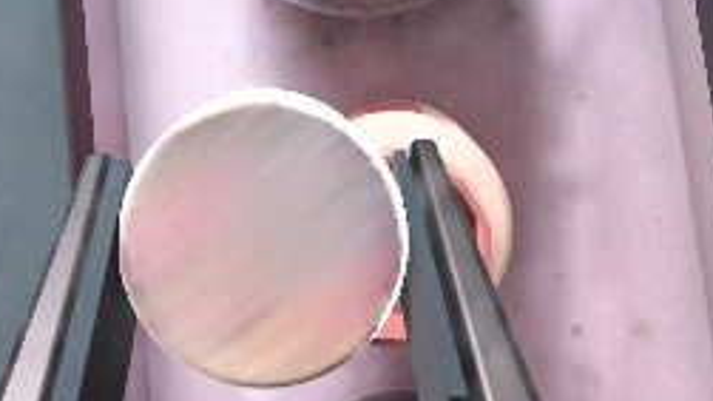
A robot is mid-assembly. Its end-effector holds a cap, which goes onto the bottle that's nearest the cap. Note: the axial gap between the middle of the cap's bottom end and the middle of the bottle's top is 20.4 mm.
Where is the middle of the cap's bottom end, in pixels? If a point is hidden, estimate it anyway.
x=264, y=214
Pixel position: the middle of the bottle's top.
x=396, y=250
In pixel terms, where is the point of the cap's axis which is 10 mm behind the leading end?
x=263, y=228
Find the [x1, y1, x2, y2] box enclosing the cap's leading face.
[140, 89, 389, 342]
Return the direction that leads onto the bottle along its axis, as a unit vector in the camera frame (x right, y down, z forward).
[0.16, 0.07, 0.98]
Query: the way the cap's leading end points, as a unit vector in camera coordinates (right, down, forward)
[0.00, 0.05, 1.00]
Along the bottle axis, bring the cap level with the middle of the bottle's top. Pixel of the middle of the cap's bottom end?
x=283, y=195
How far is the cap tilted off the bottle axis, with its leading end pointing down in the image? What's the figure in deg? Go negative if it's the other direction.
-1.2
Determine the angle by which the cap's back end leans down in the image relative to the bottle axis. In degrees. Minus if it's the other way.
+1.2
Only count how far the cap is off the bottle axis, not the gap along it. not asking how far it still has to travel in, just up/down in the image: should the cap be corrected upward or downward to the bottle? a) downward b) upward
a
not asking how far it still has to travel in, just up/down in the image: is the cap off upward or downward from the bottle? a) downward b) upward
b
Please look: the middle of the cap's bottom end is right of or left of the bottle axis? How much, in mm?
20.8 mm left
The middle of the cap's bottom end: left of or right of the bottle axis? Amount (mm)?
20.8 mm left
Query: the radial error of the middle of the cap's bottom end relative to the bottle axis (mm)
22.9
